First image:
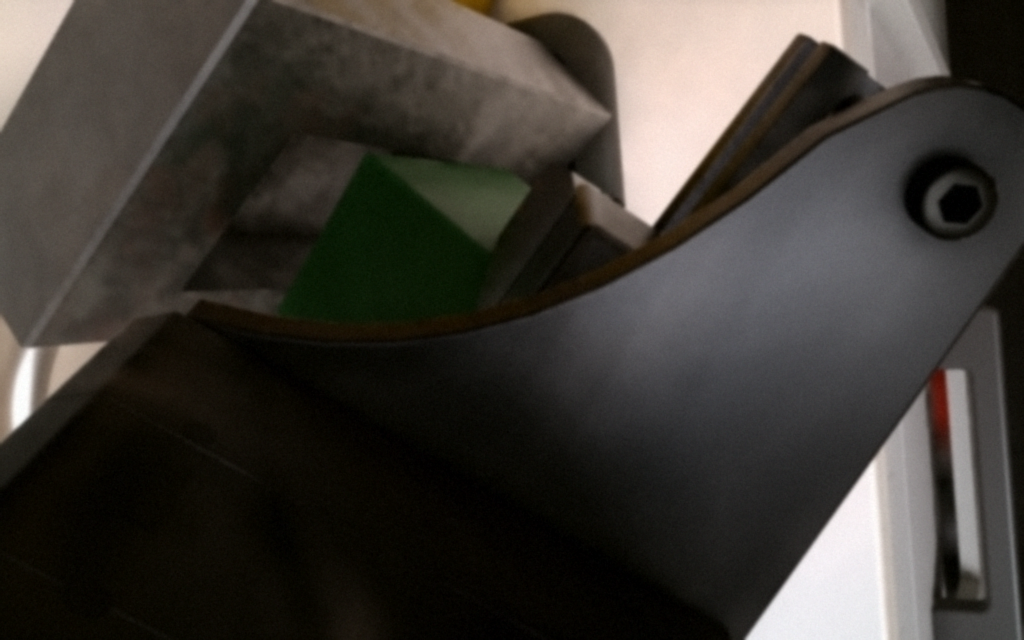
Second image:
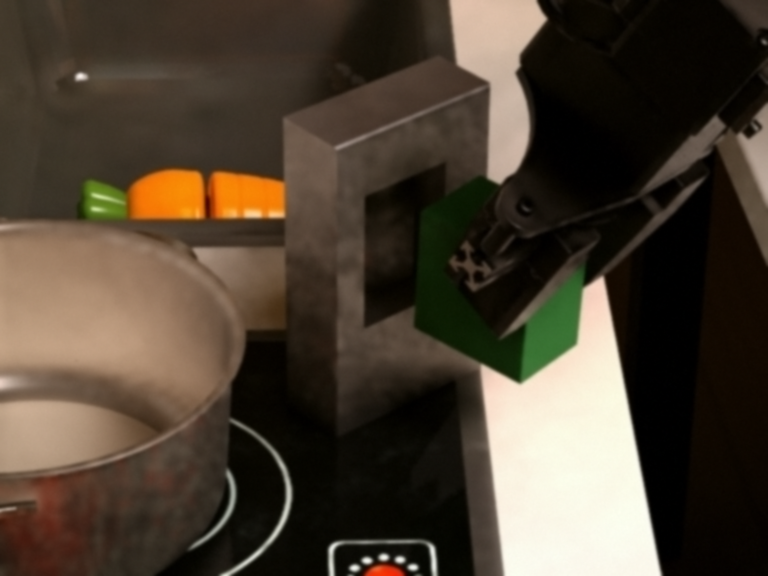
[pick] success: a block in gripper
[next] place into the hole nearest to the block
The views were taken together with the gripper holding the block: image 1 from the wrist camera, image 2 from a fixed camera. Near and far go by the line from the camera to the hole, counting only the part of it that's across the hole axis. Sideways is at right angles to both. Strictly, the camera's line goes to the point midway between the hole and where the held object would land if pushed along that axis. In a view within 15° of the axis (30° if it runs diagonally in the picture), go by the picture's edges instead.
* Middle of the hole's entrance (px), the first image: (337, 222)
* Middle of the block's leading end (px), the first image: (400, 233)
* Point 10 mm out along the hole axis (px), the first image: (375, 269)
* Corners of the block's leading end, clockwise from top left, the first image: (365, 150), (505, 166), (427, 292), (274, 312)
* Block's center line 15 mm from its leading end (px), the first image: (474, 295)
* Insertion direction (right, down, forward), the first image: [-0.61, -0.74, 0.29]
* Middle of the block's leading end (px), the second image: (446, 251)
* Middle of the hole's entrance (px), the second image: (404, 245)
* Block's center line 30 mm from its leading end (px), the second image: (532, 295)
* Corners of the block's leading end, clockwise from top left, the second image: (420, 210), (479, 173), (471, 289), (412, 327)
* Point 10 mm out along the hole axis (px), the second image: (428, 260)
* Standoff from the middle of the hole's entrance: 9.3 mm
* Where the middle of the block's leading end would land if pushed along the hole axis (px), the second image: (423, 237)
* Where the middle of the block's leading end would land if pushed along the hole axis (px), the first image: (364, 188)

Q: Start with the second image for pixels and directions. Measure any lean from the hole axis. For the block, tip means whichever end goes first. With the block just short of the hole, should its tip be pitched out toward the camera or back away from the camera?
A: Back away from the camera

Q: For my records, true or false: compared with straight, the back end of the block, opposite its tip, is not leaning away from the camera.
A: False

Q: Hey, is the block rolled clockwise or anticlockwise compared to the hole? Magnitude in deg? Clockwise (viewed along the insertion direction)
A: 0°

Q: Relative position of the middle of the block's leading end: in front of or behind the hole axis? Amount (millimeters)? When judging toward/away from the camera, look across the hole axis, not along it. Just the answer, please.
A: Behind, 5.3 mm

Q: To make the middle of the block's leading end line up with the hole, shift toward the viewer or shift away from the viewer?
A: Toward

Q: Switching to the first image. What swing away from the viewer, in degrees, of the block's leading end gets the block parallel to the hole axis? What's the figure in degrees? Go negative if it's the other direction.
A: -1

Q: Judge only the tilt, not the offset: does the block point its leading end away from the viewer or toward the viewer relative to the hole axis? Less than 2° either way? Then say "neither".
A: neither
